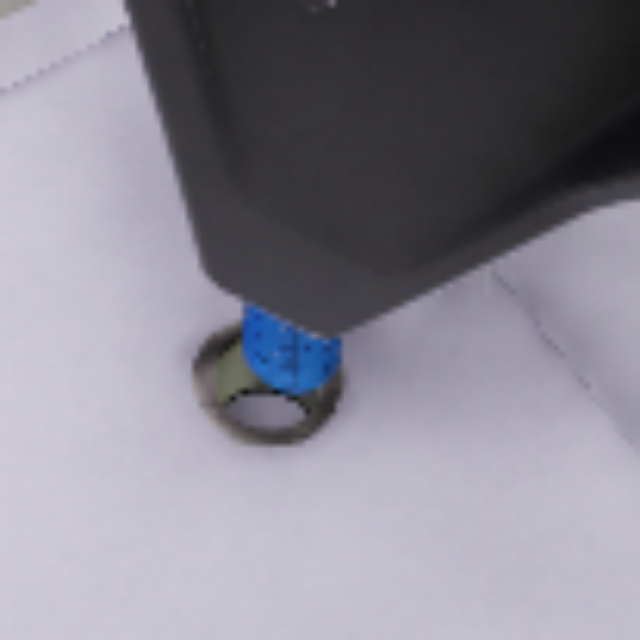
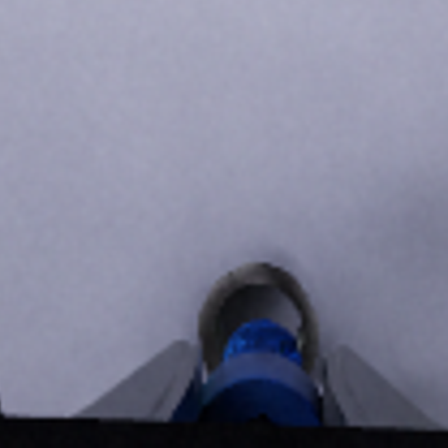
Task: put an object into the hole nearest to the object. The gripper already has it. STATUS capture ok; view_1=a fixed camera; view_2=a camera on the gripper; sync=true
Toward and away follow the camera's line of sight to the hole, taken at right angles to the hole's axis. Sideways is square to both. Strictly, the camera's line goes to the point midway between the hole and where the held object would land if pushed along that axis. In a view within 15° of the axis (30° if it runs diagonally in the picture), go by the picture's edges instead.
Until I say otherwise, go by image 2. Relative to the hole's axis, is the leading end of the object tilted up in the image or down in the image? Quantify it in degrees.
Down, 1 degree
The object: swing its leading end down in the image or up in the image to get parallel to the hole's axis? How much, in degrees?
Up, 1 degree
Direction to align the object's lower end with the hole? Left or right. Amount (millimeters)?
Left, 1 mm
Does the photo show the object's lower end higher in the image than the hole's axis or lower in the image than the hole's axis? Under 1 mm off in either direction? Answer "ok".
Lower
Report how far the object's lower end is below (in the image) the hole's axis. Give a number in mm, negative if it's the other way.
2
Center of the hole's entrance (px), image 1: (268, 379)
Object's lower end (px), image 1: (290, 350)
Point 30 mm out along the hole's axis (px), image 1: (282, 141)
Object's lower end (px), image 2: (262, 364)
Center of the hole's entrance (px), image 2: (258, 334)
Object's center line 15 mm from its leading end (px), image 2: (259, 412)
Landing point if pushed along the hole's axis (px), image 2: (263, 353)
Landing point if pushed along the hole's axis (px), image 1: (288, 375)
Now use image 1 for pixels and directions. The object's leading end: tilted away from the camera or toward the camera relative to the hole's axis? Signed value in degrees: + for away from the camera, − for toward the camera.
0
